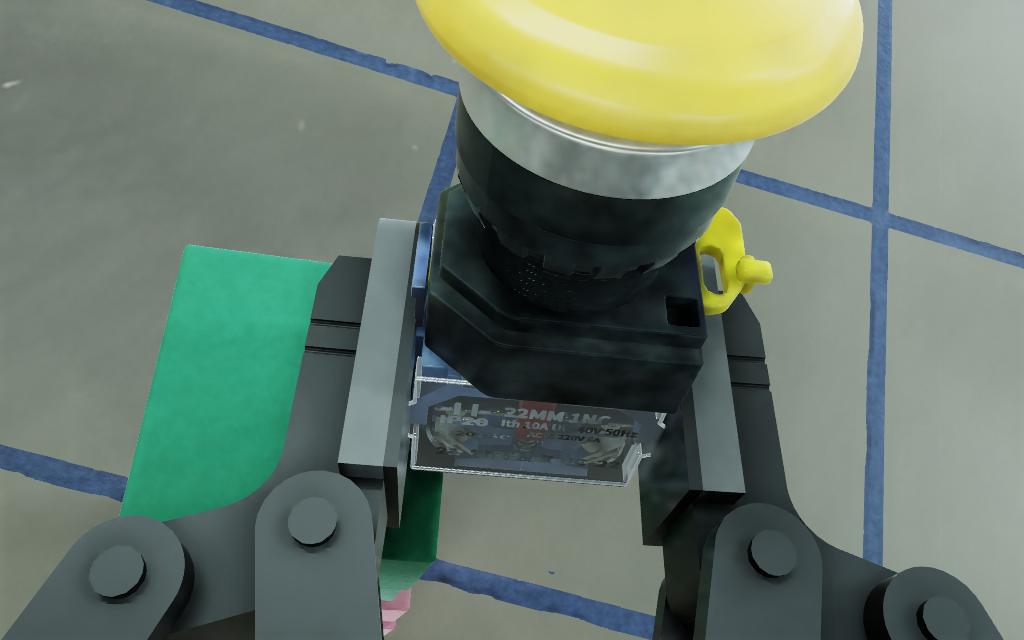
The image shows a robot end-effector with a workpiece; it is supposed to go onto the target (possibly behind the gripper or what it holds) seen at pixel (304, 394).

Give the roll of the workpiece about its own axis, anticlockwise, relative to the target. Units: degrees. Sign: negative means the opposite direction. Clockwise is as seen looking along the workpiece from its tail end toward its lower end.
-0.9

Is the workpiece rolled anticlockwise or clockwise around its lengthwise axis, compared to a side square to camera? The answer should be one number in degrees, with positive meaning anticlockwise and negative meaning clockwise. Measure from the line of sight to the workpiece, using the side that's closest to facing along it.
+11.3

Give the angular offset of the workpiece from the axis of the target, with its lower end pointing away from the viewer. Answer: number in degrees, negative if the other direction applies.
-12.2

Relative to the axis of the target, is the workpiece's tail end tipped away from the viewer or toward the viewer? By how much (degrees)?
away, 12.2°

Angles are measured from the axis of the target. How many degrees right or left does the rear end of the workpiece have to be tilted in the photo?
6.1° right.

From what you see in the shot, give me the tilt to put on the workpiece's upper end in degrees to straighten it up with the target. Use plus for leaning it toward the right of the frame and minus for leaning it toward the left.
6.1°

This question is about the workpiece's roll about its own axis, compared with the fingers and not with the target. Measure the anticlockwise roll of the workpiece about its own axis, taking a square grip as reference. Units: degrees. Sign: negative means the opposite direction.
-0.2
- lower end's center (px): (521, 402)
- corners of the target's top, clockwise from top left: (183, 240), (461, 277), (437, 563), (110, 539)
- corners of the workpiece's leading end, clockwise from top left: (416, 322), (627, 343), (637, 490), (398, 471)
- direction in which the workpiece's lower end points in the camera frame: [-0.12, 0.59, 0.80]
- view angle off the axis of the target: 17.8°
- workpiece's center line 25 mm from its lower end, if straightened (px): (560, 344)
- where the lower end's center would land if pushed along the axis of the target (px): (508, 421)
